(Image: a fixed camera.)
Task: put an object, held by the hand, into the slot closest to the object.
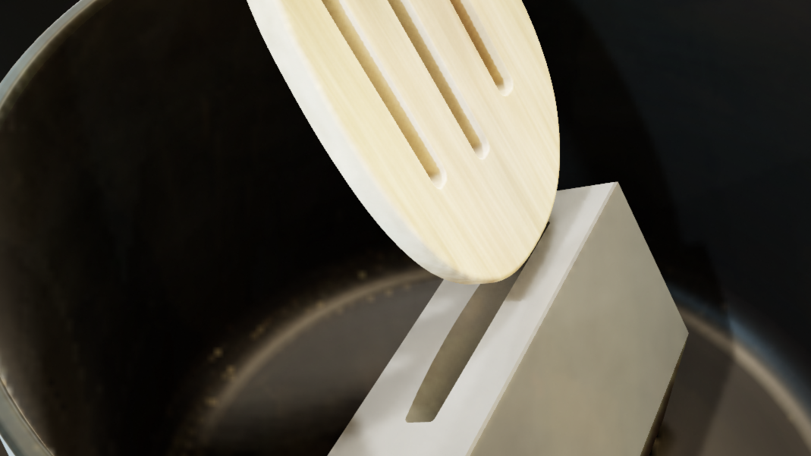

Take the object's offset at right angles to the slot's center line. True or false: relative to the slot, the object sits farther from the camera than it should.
True
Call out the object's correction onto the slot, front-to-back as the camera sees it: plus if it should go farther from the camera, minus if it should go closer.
-1.3 mm
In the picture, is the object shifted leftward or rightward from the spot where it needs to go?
It's shifted rightward.
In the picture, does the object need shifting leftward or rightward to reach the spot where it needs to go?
It needs shifting leftward.
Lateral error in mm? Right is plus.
13.8 mm
